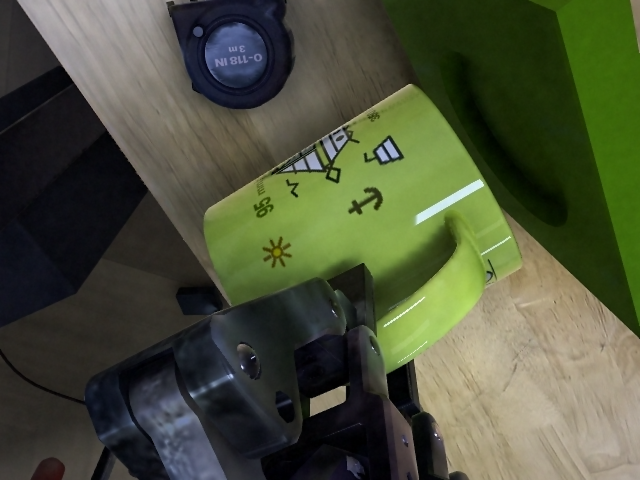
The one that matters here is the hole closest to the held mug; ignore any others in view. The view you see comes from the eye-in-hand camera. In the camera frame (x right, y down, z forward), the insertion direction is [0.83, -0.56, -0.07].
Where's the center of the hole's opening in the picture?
(499, 140)
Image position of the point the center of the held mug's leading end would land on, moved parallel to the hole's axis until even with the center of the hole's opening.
(512, 143)
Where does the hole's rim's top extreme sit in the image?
(440, 55)
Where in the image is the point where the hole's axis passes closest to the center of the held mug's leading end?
(454, 170)
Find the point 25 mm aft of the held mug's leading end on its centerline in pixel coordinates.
(409, 208)
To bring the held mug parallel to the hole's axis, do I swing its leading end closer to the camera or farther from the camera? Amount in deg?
4 degrees farther
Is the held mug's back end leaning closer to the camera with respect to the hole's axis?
No
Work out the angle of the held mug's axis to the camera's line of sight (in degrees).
83
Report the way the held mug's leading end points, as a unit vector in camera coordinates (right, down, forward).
[0.85, -0.51, -0.14]
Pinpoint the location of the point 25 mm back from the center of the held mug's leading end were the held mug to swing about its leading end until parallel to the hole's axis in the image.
(411, 210)
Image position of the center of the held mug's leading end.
(465, 175)
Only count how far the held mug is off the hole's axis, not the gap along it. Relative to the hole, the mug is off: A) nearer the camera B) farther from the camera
A
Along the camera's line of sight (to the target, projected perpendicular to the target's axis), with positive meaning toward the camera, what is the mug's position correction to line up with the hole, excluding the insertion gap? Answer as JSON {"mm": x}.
{"mm": -13.3}
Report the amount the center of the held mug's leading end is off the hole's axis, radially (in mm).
13.9
